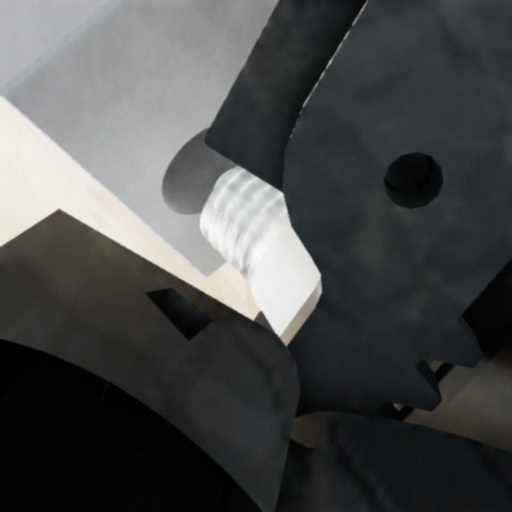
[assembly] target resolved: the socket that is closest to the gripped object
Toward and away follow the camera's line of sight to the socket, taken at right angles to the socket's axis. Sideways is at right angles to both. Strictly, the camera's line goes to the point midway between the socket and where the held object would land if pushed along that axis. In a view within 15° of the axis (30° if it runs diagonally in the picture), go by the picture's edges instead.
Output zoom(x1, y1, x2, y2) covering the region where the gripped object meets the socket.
zoom(80, 70, 320, 310)
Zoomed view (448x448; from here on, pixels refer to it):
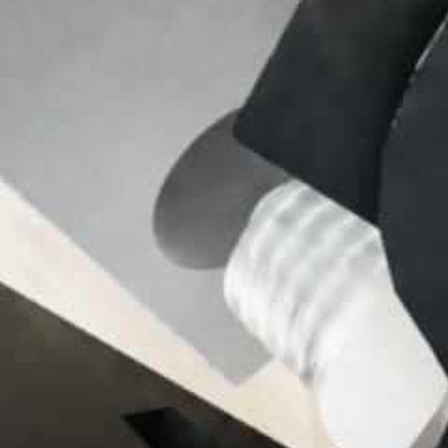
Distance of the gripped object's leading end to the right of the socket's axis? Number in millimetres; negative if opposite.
0.1
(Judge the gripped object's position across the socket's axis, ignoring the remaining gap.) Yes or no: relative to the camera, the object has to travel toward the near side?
Yes
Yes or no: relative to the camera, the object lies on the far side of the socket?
Yes
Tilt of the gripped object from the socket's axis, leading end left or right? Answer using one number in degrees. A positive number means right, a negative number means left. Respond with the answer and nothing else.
-6
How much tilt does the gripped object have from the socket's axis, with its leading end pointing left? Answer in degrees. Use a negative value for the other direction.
6
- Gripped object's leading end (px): (269, 207)
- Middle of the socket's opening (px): (251, 186)
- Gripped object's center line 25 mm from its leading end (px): (399, 325)
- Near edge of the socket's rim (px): (204, 131)
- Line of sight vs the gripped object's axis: 57 deg
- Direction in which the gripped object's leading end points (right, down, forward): [-0.65, -0.63, 0.43]
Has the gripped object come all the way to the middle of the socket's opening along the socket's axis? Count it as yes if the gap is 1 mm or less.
Yes
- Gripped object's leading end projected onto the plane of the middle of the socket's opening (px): (265, 202)
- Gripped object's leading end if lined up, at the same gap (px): (255, 191)
